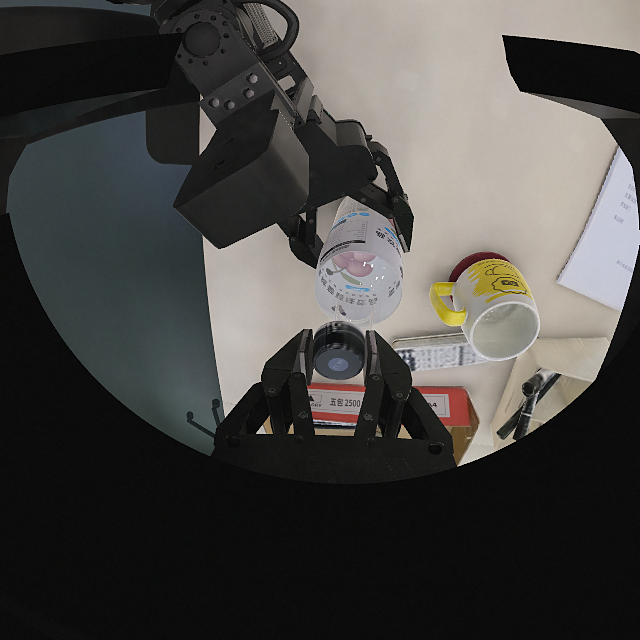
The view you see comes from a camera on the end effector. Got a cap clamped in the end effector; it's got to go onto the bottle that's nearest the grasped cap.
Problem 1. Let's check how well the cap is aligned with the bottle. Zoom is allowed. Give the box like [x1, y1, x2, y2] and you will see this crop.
[290, 280, 410, 400]
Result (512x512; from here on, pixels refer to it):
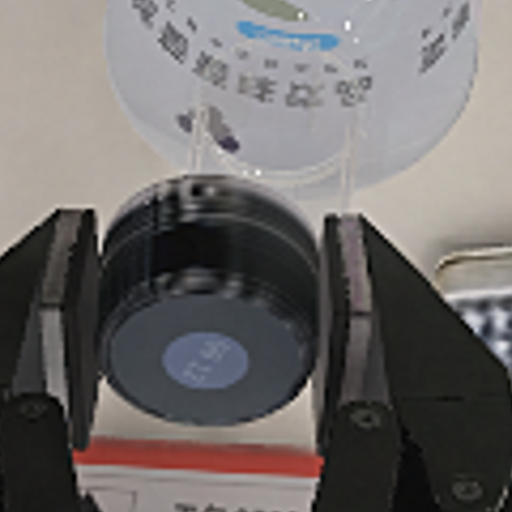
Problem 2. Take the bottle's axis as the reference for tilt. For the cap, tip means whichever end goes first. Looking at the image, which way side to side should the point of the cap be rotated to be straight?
Right
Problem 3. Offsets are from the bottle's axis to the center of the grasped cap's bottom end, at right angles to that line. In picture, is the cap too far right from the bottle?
No
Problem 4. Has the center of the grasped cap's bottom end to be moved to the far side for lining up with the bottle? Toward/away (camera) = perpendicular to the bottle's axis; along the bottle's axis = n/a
No
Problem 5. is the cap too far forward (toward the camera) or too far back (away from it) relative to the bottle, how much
too far back, 5.9 mm
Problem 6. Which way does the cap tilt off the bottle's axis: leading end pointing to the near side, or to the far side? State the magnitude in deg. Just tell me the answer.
Near side, 2°
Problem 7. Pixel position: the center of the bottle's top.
(267, 190)
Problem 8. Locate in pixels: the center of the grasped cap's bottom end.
(210, 256)
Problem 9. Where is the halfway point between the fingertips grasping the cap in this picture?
(208, 290)
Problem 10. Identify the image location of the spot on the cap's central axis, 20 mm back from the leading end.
(205, 359)
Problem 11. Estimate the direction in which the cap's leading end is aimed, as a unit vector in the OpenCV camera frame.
[0.08, -0.65, 0.76]
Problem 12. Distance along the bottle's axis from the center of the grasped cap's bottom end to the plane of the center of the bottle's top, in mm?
9.5 mm
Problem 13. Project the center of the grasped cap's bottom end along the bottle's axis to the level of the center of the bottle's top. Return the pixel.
(217, 214)
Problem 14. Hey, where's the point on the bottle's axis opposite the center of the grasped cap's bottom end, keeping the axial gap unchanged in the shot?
(261, 232)
